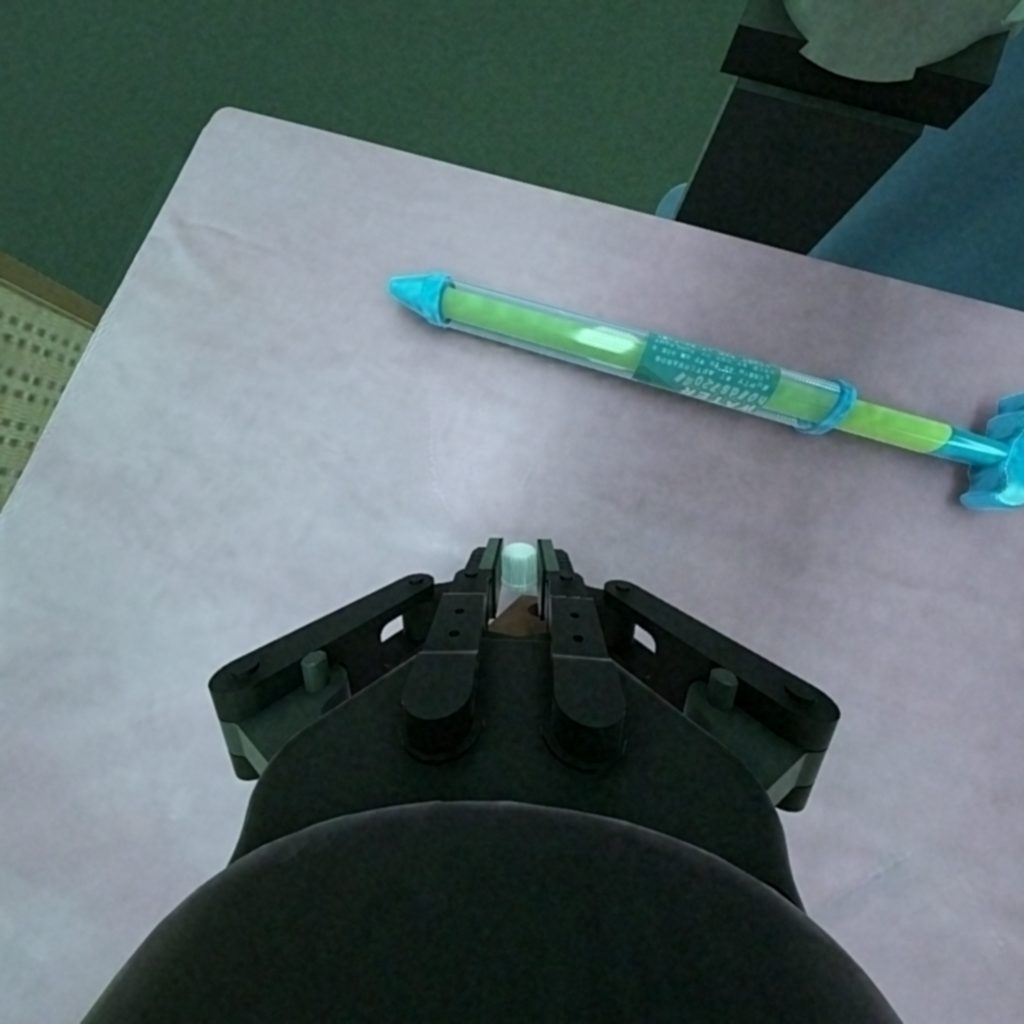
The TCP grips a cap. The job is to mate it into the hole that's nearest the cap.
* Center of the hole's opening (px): (546,609)
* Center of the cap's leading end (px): (519,581)
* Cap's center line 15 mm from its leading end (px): (518,553)
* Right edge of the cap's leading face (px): (538,580)
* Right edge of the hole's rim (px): (565,608)
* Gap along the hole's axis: 15.8 mm
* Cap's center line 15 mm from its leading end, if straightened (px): (518,550)
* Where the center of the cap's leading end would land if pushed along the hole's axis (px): (521,612)
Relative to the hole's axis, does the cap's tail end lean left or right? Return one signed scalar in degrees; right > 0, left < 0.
2
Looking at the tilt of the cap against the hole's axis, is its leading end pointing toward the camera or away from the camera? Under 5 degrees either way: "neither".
Away
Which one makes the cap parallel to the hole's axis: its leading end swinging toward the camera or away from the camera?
Toward
